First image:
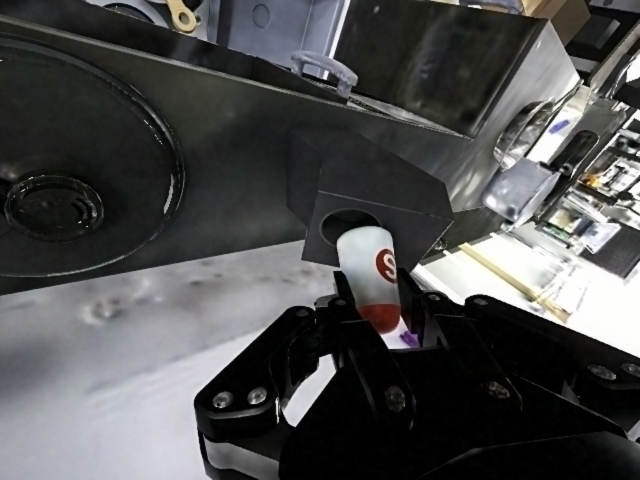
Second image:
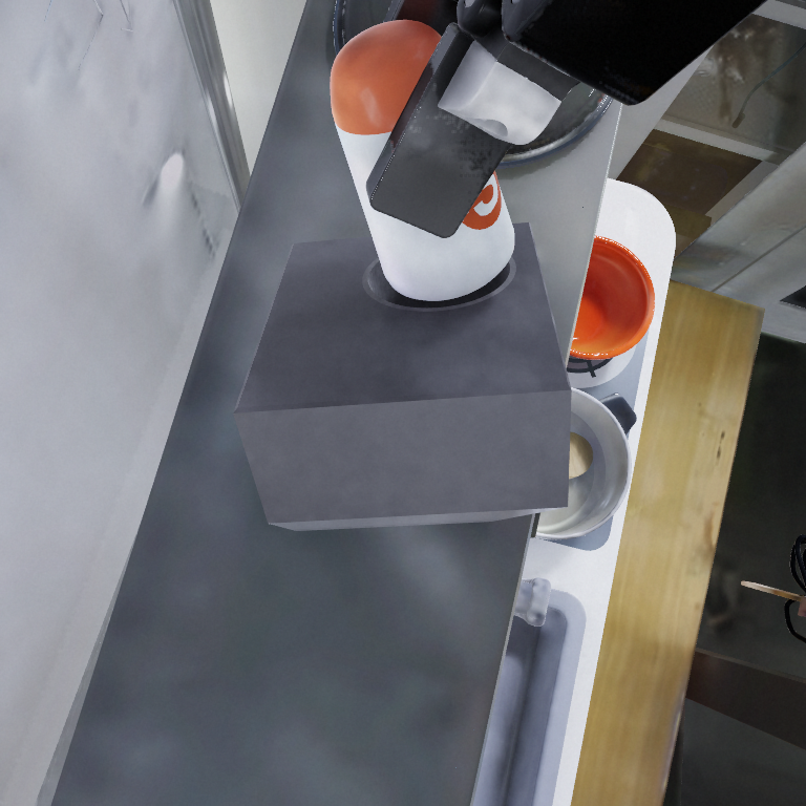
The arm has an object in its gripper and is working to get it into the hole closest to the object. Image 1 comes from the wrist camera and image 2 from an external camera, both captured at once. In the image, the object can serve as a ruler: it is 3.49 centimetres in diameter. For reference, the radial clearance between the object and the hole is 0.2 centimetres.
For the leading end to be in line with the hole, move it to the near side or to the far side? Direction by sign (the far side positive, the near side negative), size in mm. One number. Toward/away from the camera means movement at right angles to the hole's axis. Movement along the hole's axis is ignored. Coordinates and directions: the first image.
2

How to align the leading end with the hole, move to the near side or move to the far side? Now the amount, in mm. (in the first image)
2 mm to the far side

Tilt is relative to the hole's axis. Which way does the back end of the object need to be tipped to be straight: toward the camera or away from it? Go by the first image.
The back end needs to be tipped toward the camera.

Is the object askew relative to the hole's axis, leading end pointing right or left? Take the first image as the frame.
left

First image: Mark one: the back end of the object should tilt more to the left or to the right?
left
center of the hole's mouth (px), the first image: (350, 230)
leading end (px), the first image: (363, 237)
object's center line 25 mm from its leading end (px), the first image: (368, 274)
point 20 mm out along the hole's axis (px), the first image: (349, 255)
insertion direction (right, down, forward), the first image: [0.11, -0.77, 0.63]
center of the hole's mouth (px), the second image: (438, 271)
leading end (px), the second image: (450, 260)
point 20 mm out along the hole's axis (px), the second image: (432, 202)
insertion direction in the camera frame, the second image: [0.11, 0.79, 0.60]
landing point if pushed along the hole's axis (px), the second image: (452, 283)
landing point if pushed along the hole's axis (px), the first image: (363, 229)

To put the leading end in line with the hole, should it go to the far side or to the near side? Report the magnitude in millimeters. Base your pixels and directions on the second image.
8 mm to the far side

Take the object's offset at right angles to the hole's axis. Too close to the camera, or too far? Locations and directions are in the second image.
Too close.

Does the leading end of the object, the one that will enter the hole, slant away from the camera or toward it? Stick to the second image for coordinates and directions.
away

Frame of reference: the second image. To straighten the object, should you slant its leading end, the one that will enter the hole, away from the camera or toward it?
toward
